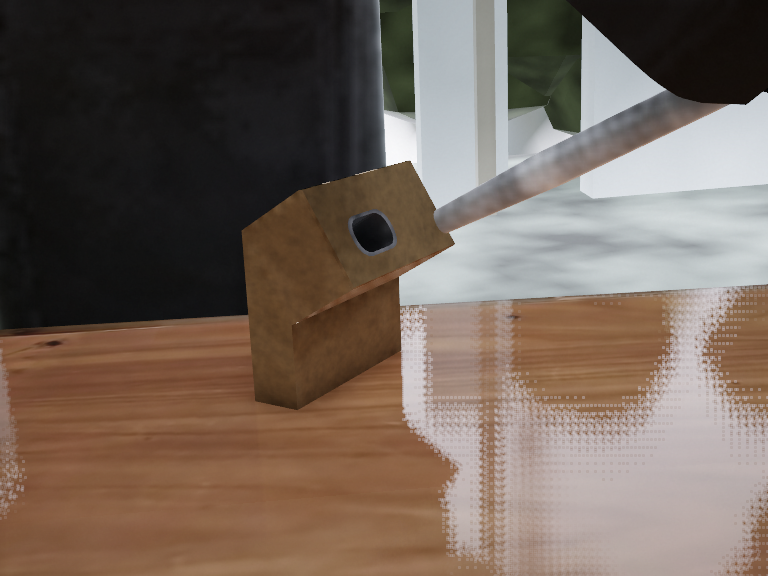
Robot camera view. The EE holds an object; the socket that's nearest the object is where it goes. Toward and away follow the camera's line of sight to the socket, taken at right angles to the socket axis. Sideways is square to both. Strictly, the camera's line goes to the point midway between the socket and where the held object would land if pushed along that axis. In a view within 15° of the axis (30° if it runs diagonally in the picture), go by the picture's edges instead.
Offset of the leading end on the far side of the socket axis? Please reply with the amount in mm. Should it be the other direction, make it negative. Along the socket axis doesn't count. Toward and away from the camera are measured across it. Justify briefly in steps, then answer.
Leading end at (446, 219), socket at (373, 232)
Gap along the axis ≈ 16.0 mm
Pushed straight in, it lands at (397, 248)
Its miss has a component of 11.9 px away from the camera
Scale that way ≈ 2.35 px/mm
Offset = 11.9 / 2.35 = 5.1 mm
Answer: +5.1
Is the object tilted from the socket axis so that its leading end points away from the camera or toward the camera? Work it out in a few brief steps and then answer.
If it were straight, the object would be seen about 60° from end-on
It's seen about 55° from end-on
Its tail end leans 60 - 55 = 5° toward the camera, so its leading end points away from the camera
Answer: away
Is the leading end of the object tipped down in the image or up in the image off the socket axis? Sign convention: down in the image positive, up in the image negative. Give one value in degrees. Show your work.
Leading end at (446, 219)
50 mm back along its center line: (631, 129)
If it were straight, that would be at (630, 109)
The difference has a component of 17.6 px down in the image
At about 4.99 px/mm, that's 17.6 / 4.99 = 3.5 mm
Its tail end leans asin(3.5 / 50) = 4° that way, so its leading end points up in the image
Answer: -4
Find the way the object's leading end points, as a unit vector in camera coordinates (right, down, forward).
[-0.69, 0.31, 0.65]
